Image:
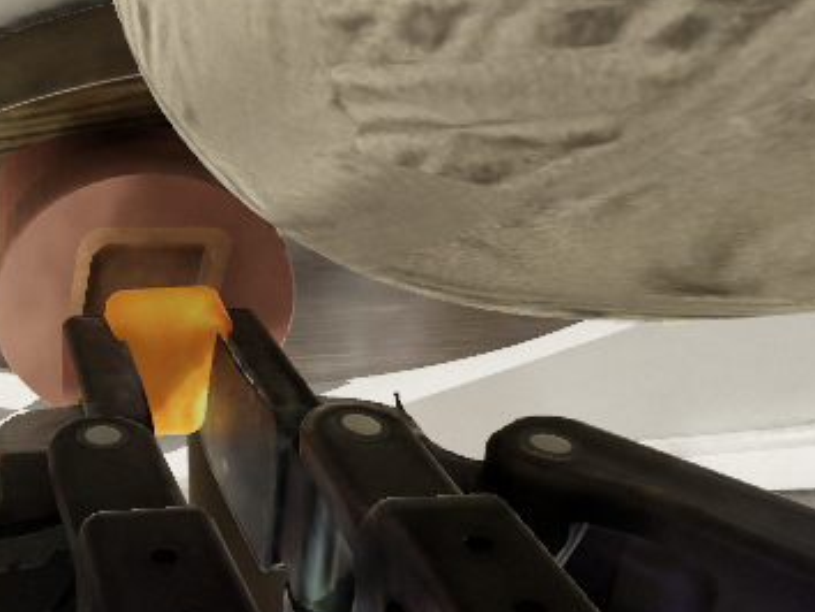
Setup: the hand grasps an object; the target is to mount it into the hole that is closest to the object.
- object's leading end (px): (150, 338)
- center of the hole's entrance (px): (142, 309)
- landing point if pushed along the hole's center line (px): (145, 307)
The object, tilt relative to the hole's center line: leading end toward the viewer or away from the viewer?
toward
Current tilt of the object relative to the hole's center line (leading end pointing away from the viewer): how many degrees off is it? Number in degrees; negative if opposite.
-5
